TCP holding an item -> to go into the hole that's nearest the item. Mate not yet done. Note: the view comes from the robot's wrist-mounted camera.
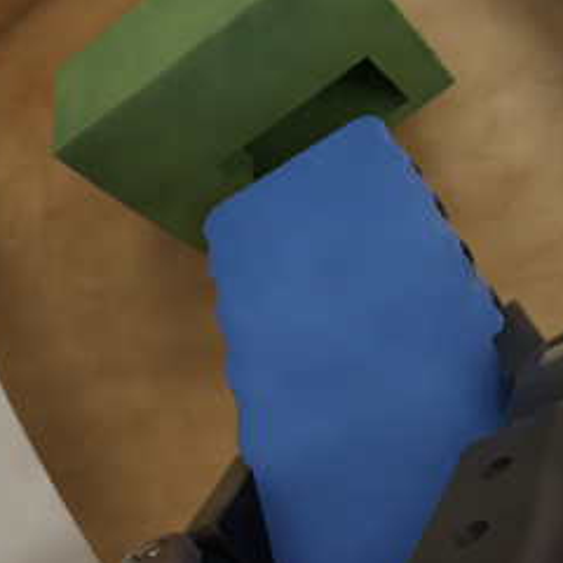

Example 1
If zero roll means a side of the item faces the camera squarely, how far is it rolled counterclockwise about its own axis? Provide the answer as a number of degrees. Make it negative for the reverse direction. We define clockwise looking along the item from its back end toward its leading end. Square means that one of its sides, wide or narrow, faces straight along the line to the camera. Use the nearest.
17

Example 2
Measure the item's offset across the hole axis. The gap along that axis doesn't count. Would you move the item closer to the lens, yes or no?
No

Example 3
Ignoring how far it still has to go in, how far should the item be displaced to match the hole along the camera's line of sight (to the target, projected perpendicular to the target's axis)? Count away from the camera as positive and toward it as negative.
+4.6 mm

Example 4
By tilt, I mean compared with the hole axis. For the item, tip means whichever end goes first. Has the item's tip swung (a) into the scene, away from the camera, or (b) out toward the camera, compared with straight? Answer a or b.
a

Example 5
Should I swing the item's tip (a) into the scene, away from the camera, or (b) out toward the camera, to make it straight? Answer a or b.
b

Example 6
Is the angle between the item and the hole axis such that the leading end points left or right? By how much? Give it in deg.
1° right

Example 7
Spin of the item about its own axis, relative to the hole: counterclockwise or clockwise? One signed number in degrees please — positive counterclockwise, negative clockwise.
-6

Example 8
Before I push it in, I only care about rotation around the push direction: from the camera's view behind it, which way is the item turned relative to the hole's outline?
Clockwise
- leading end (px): (308, 187)
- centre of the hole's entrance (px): (312, 133)
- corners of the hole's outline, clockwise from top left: (213, 166), (369, 54), (409, 100), (263, 202)
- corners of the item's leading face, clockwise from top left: (208, 207), (365, 110), (405, 165), (257, 255)
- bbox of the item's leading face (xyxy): [208, 110, 405, 255]
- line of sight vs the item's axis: 40°
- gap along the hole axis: 22.3 mm
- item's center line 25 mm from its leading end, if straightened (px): (337, 262)
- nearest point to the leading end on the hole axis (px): (336, 189)
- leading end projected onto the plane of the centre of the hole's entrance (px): (287, 131)
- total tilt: 10°
